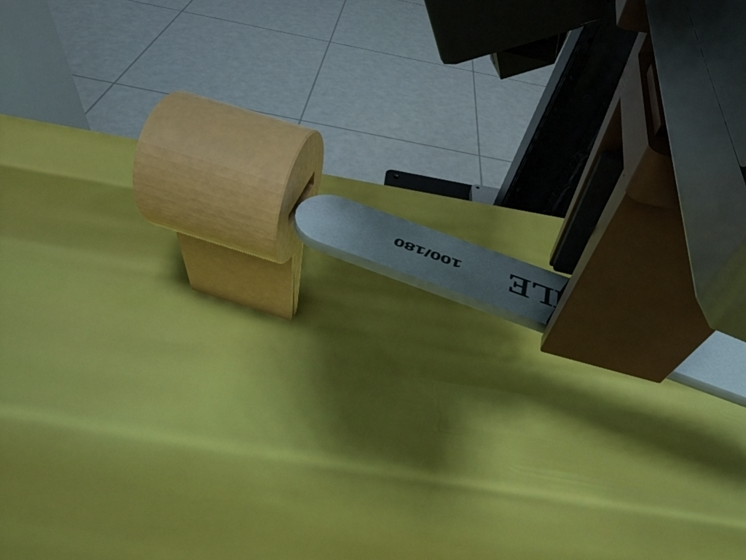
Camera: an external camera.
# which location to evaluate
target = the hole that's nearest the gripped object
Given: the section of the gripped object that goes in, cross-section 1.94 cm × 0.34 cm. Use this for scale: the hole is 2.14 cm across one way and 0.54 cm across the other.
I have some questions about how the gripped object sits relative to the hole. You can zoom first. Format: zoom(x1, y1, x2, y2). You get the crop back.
zoom(200, 100, 520, 420)
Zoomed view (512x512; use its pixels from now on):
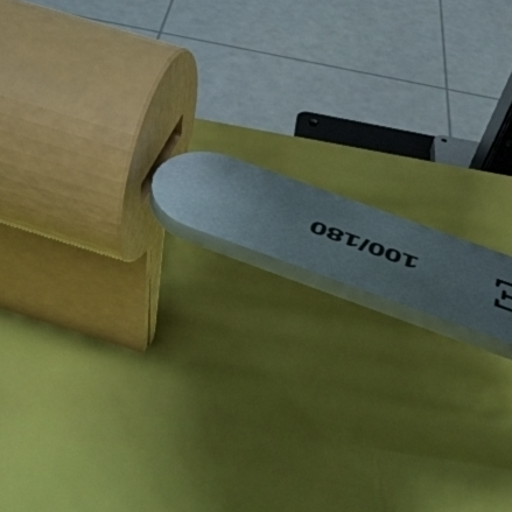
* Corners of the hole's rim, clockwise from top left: (183, 113), (181, 135), (140, 207), (140, 184)
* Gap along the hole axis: 2 mm
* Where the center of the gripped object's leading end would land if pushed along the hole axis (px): (141, 173)
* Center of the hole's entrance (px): (162, 158)
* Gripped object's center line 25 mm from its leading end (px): (295, 228)
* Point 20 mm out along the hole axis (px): (267, 190)
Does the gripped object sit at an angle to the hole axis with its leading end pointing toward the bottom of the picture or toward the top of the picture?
Up
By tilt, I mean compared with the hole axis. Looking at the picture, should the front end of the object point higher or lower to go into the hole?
lower
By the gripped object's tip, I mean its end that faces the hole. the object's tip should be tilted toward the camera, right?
yes
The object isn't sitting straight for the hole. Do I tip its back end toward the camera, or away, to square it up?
Away
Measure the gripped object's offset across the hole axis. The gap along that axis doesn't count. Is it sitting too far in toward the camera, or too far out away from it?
Too far in toward the camera
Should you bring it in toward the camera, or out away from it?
Out away from it
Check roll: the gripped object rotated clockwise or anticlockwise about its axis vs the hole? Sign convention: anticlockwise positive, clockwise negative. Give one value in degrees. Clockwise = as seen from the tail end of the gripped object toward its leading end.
-1
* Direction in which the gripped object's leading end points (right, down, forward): [-0.94, -0.34, 0.07]
